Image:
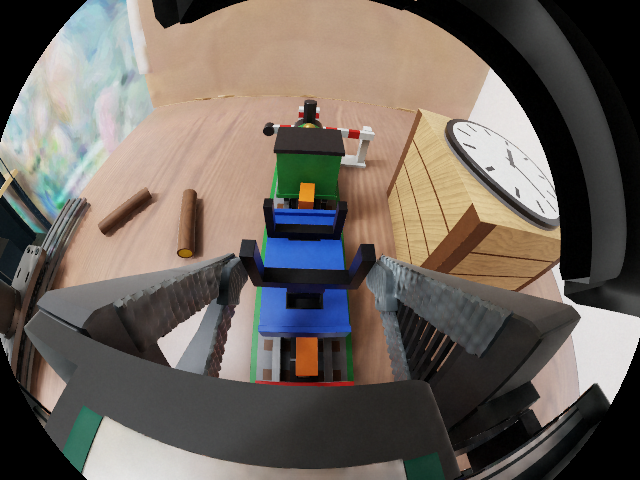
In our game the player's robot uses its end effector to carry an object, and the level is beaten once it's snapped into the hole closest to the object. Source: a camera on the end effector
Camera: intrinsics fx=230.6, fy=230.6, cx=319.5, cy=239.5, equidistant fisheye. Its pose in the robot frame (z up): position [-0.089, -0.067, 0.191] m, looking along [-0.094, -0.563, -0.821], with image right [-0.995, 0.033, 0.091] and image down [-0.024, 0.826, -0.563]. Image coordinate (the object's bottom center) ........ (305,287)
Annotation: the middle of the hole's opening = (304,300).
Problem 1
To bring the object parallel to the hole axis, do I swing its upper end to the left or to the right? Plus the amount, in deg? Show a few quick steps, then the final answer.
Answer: Bottom at (305,287)
30 mm back along its center line: (307,264)
If it were straight, that would be at (308,261)
The difference has a component of 0.6 px to the left
At about 2.29 px/mm, that's 0.6 / 2.29 = 0.3 mm
Its upper end leans asin(0.3 / 30) = 1° that way, so its bottom points to the right
Answer: 1° right
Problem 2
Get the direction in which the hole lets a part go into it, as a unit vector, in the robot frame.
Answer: [0.00, 0.00, -1.00]
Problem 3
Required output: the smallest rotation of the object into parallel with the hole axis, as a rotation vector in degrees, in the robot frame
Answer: [3, -1, 0]
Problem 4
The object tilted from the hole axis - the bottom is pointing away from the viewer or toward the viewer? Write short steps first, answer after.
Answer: Bottom at (305,287)
30 mm back along its center line: (307,264)
If it were straight, that would be at (308,261)
The difference has a component of 3.1 px toward the viewer
At about 2.0 px/mm, that's 3.1 / 2.0 = 1.6 mm
Its upper end leans asin(1.6 / 30) = 3° that way, so its bottom points away from the viewer
Answer: Away
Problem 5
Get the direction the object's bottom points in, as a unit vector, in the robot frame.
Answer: [-0.01, -0.05, -1.00]
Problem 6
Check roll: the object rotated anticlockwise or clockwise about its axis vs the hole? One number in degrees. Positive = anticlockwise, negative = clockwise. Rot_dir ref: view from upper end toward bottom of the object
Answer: -1
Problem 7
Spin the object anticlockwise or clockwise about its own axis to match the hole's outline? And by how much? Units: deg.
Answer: 1° anticlockwise
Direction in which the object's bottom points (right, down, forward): [-0.08, 0.52, 0.85]
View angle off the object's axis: 20°
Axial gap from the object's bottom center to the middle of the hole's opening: 22.2 mm
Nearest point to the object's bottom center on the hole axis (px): (305,287)
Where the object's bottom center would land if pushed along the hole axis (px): (304,300)
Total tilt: 3°
